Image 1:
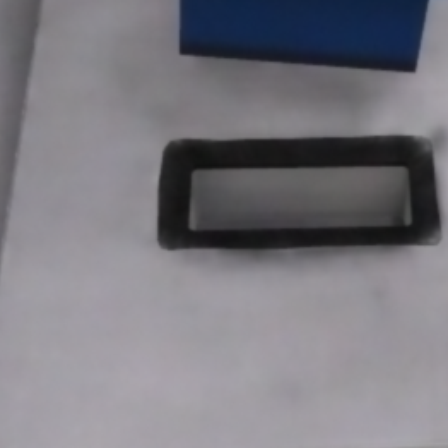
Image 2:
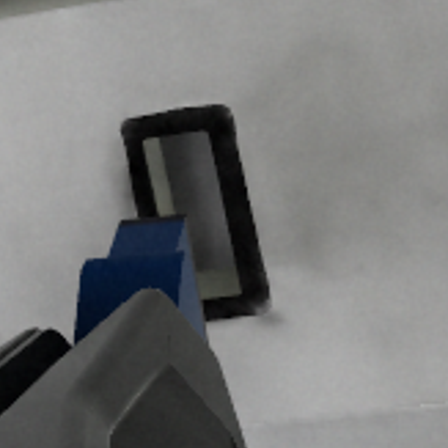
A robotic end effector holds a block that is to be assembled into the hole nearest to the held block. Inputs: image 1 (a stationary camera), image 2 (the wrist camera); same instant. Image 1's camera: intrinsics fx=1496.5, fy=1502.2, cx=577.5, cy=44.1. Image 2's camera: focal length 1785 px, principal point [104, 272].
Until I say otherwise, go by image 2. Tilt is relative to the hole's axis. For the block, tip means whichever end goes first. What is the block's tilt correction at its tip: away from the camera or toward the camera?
The tip needs 3° away from the camera.
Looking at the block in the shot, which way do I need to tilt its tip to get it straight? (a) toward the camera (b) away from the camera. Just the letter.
b
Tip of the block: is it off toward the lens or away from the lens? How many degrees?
Toward the lens, 3°
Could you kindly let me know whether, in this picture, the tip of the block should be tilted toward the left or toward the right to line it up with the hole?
The tip should be tilted toward the right.
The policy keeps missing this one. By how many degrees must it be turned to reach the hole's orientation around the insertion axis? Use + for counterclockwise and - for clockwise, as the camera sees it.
3°
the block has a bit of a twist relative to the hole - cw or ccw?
cw
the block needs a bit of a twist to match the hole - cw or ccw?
ccw
